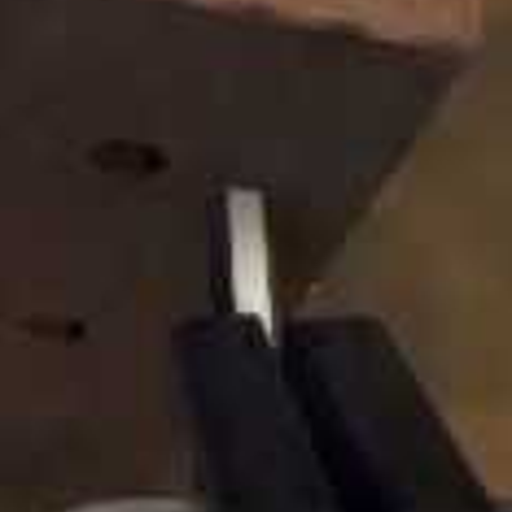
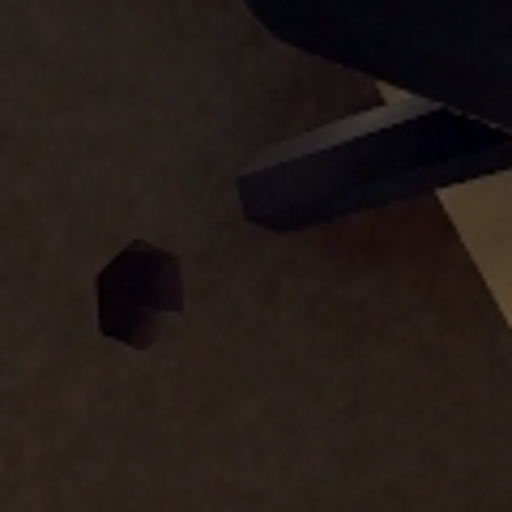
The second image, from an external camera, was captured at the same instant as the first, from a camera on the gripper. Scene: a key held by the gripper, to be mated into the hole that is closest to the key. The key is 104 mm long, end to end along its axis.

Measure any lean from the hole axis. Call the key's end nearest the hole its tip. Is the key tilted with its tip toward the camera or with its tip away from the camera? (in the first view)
It's tilted 12° with its tip away from the camera.

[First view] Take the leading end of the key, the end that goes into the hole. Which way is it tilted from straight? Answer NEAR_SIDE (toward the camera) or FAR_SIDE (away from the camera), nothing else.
FAR_SIDE

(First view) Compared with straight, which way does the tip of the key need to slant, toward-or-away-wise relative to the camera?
Toward the camera

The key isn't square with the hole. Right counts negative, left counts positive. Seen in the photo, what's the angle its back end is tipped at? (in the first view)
-8°

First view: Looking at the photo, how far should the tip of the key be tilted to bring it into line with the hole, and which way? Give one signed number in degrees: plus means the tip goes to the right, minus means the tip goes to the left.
8°

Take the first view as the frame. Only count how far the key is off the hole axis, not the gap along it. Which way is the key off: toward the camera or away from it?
Away from the camera, 1.0 mm.

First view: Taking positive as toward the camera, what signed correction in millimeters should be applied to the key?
+1.0 mm

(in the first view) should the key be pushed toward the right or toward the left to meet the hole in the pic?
toward the left

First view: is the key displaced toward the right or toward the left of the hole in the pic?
toward the right
